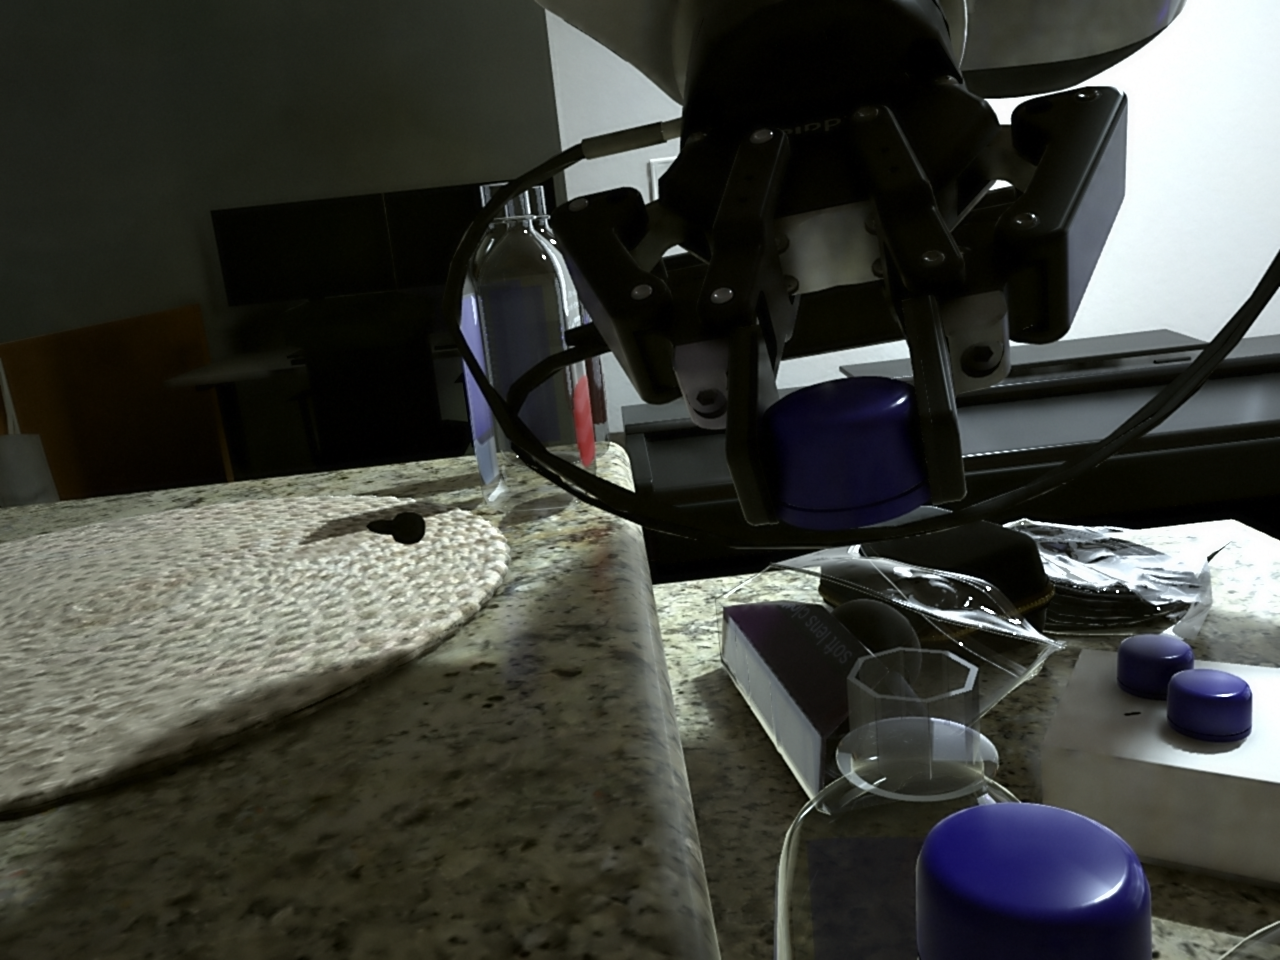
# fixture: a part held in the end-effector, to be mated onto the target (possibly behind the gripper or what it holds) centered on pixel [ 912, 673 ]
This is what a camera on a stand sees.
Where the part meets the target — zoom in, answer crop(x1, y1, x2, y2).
crop(620, 290, 1170, 840)
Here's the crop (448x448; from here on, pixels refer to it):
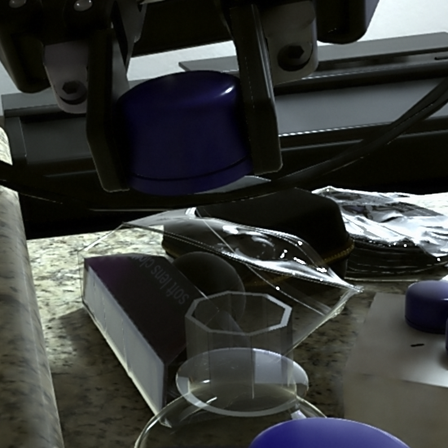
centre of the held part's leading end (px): x=190, y=167
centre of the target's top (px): x=238, y=312
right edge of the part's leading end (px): x=257, y=157
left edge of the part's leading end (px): x=126, y=176
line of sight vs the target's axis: 65°
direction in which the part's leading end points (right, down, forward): [0.23, 0.92, 0.33]

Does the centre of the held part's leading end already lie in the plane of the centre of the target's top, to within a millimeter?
no
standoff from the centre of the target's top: 37 mm
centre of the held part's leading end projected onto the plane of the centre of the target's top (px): x=198, y=311

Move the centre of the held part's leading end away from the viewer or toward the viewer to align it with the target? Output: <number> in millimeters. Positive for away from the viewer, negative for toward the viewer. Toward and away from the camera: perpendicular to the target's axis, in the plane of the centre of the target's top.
-1

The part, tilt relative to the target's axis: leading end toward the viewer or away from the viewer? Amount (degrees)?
7° away

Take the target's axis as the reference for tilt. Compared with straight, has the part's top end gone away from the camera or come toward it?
Toward

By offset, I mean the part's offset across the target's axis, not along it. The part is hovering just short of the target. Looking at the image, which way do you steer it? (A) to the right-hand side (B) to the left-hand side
A

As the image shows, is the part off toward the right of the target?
No
